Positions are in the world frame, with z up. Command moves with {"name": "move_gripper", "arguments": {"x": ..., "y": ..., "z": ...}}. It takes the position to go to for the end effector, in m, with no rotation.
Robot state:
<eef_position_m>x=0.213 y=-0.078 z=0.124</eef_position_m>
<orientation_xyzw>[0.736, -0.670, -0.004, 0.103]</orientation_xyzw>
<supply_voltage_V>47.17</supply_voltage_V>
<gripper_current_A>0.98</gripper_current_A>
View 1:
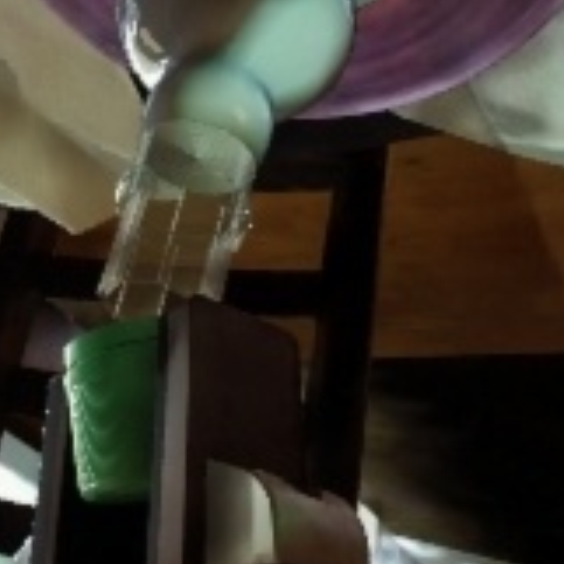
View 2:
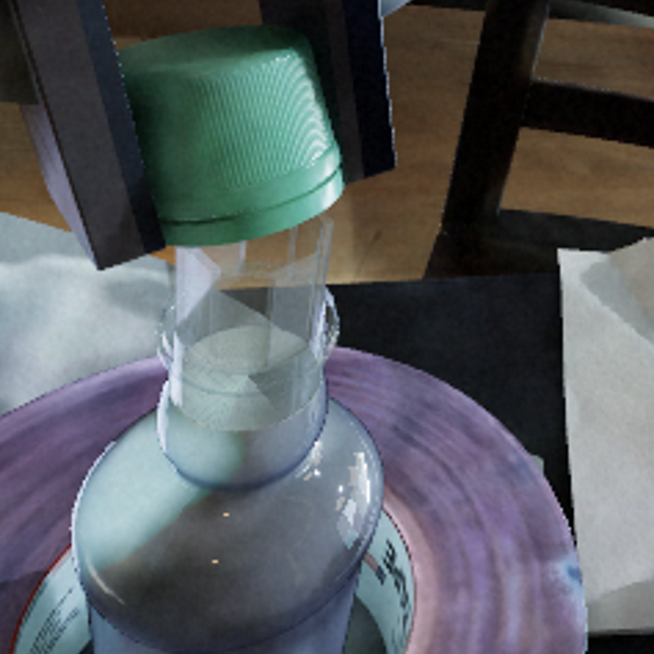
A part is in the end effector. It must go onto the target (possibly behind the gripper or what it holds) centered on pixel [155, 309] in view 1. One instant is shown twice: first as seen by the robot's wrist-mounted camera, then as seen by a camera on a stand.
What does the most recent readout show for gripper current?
0.98 A
